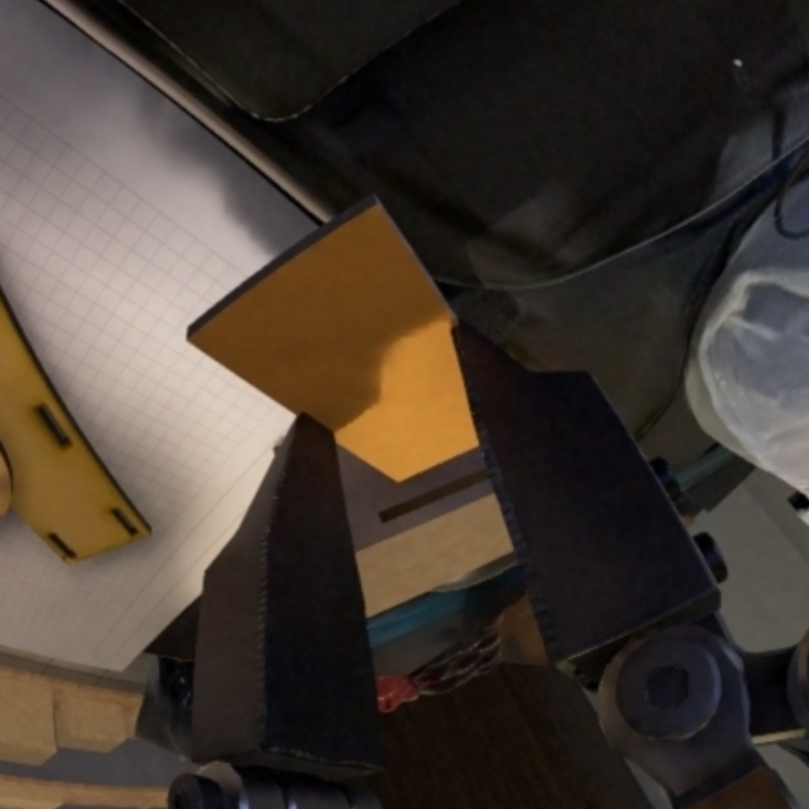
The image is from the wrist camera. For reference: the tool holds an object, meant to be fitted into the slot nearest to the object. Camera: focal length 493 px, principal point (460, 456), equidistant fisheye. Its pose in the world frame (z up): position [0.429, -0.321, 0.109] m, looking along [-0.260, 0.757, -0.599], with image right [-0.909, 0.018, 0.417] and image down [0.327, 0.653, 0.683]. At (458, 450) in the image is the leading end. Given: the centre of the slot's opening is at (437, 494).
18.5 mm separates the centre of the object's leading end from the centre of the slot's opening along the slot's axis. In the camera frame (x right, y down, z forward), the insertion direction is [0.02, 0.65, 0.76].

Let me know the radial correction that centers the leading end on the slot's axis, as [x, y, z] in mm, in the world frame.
[4.5, 0.0, -3.8]

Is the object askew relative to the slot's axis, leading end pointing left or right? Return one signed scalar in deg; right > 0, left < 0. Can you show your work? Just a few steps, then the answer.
Leading end at (458, 450)
50 mm back along its center line: (323, 315)
If it were straight, that would be at (451, 235)
The difference has a component of 128.8 px left
At about 6.74 px/mm, that's 128.8 / 6.74 = 19.1 mm
Its rear end leans asin(19.1 / 50) = 22° that way, so its leading end points right
=> 22

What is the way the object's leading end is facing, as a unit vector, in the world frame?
[-0.44, 0.89, -0.09]

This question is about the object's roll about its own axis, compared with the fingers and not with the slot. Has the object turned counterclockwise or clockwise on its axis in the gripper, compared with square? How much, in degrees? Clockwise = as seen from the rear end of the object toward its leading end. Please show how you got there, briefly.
Across its leading end, its midline runs from (399, 478) to (520, 420)
Square in the fingers, that would run from (400, 479) to (519, 418)
So it's rolled about 1° clockwise
=> Clockwise, 1°

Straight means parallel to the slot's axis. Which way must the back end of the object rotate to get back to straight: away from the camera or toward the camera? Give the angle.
Away from the camera, 15°

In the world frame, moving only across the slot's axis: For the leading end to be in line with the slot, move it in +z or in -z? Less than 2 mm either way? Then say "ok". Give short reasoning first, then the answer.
Move right ≈ -5.5 mm, along [-0.93, 0.00, 0.36]
Move away from the camera ≈ 2.0 mm, along [-0.36, 0.00, -0.93]
z: -5.5 × 0.36 + 2.0 × -0.93 = -3.8 mm
=> -z

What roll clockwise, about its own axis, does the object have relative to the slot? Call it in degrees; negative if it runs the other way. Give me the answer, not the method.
13

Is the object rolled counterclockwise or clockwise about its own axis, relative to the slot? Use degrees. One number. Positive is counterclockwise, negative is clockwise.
-13

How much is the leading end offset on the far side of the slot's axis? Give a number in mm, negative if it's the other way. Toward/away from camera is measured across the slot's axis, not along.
-2.0

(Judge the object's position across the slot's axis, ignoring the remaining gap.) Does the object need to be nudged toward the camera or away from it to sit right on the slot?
Away from it

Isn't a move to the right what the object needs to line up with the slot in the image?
No

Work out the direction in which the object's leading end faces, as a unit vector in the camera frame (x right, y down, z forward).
[0.38, 0.37, 0.85]

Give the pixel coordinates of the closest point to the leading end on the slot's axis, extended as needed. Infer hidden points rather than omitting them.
(432, 444)

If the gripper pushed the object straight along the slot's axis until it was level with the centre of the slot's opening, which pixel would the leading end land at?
(459, 499)
